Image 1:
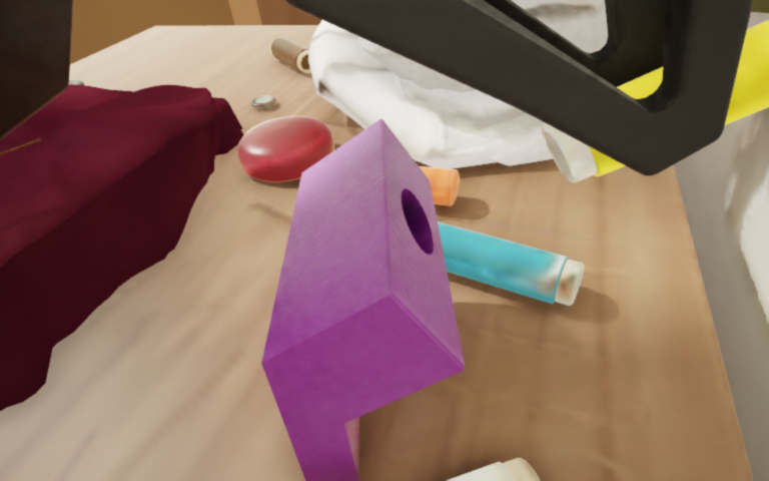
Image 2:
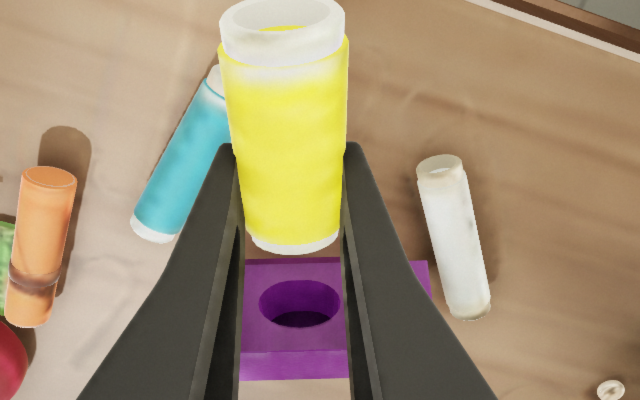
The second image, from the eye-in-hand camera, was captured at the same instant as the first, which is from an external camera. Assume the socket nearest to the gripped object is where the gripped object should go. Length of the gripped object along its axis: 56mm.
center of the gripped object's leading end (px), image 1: (554, 154)
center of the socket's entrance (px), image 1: (417, 219)
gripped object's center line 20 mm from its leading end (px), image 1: (650, 112)
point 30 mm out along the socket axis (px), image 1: (535, 150)
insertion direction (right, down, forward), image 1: [-0.81, 0.47, 0.34]
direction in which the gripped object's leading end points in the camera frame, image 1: [-0.89, 0.38, 0.25]
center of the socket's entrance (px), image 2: (299, 303)
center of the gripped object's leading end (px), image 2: (295, 235)
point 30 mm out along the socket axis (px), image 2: (295, 254)
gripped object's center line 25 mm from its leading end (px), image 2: (288, 157)
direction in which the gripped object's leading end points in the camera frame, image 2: [0.01, 0.63, 0.77]
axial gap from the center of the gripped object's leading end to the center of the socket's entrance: 0.0329 m
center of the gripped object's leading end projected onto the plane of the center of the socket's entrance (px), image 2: (299, 292)
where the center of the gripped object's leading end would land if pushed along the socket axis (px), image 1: (424, 228)
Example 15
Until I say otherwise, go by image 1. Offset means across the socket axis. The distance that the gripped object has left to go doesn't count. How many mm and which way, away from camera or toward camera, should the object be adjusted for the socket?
1.6 mm toward the camera.
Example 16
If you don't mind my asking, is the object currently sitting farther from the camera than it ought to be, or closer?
farther
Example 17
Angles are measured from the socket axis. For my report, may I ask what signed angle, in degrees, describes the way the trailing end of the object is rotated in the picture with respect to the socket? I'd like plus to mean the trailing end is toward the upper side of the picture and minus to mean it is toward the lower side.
-7°
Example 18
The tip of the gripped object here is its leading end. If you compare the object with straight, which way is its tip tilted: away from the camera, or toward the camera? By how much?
Toward the camera, 5 degrees
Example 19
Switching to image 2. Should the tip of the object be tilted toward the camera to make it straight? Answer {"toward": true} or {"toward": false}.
{"toward": false}
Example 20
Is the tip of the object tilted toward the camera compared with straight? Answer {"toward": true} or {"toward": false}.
{"toward": true}
